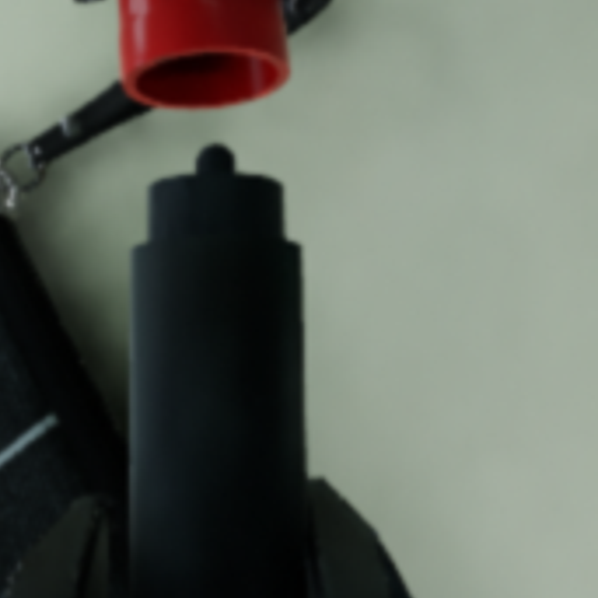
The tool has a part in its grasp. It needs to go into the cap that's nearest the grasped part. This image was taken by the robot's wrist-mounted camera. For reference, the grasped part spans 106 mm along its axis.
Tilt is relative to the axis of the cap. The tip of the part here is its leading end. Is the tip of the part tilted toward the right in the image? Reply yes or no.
yes

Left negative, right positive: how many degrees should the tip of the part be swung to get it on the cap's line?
-4°
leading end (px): [215, 144]
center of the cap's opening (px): [206, 80]
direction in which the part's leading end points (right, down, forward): [-0.03, -0.96, 0.27]
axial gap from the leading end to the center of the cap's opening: 7.7 mm
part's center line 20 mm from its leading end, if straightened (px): [230, 318]
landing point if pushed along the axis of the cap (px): [209, 80]
